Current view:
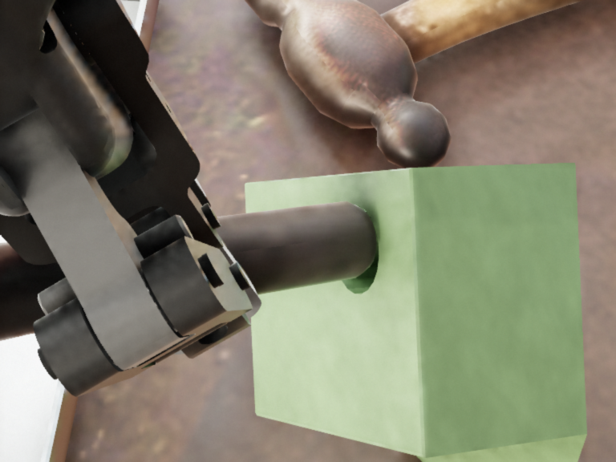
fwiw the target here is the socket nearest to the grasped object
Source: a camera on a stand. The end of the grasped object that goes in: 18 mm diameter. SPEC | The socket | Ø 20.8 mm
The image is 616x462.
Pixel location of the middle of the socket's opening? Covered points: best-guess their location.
(355, 249)
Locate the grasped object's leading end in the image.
(358, 238)
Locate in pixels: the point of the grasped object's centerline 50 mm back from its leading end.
(162, 267)
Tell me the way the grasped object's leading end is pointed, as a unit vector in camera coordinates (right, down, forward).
[0.86, -0.12, 0.50]
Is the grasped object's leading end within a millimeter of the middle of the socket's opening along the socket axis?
Yes
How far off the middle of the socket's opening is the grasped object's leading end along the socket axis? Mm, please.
1 mm
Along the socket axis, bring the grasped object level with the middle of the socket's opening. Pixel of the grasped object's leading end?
(362, 237)
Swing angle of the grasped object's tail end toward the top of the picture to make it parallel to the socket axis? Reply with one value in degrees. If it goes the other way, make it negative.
4
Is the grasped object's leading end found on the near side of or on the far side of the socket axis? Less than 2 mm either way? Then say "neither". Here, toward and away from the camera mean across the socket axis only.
Near side
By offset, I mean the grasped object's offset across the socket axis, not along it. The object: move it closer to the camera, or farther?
Farther
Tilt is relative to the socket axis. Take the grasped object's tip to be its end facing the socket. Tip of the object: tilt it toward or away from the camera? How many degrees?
Toward, 2°
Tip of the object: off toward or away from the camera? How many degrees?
Away, 2°
